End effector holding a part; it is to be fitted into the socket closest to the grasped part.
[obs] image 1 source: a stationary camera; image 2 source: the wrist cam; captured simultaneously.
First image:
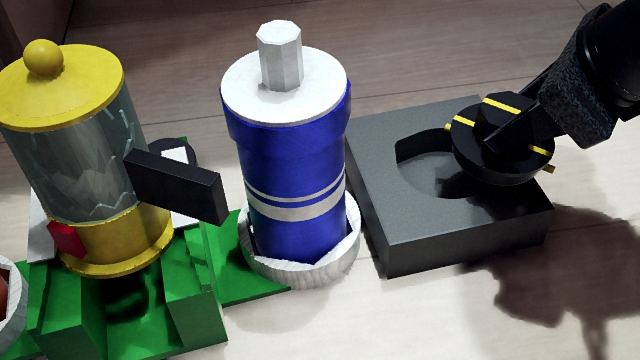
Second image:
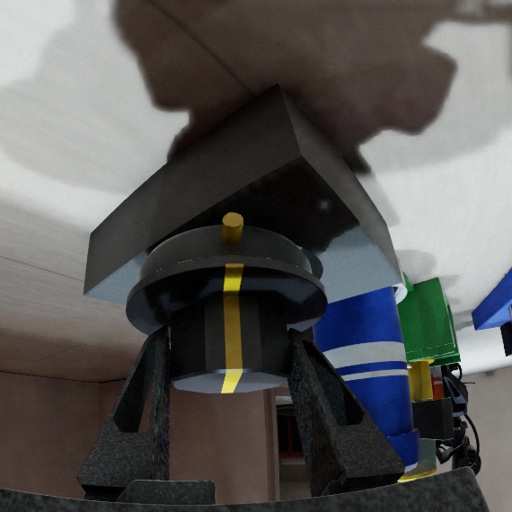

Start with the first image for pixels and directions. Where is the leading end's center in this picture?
(496, 154)
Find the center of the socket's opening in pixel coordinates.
(447, 161)
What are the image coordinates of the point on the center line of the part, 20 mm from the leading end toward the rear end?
(502, 135)
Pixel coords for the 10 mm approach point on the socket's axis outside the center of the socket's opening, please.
(448, 152)
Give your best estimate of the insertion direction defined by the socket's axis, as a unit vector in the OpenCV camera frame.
[0.05, 0.69, 0.72]
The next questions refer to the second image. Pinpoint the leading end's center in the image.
(225, 273)
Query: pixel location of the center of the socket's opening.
(246, 280)
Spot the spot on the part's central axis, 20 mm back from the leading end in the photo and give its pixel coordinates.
(227, 318)
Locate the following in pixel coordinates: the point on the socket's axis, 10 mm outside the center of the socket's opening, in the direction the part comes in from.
(248, 298)
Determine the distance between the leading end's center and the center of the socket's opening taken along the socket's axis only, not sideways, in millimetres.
12
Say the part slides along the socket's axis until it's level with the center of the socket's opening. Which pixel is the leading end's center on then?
(223, 248)
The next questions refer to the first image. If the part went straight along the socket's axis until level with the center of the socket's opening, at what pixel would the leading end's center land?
(493, 165)
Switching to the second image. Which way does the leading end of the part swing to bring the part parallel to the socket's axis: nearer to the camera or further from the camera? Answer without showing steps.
nearer
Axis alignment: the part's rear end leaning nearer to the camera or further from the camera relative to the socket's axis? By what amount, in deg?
4° nearer
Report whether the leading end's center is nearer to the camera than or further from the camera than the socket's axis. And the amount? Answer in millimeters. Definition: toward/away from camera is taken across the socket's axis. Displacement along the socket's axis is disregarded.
35 mm nearer
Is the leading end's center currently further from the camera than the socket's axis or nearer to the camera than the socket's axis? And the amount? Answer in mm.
35 mm nearer
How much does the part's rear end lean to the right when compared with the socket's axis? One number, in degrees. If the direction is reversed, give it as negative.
-1
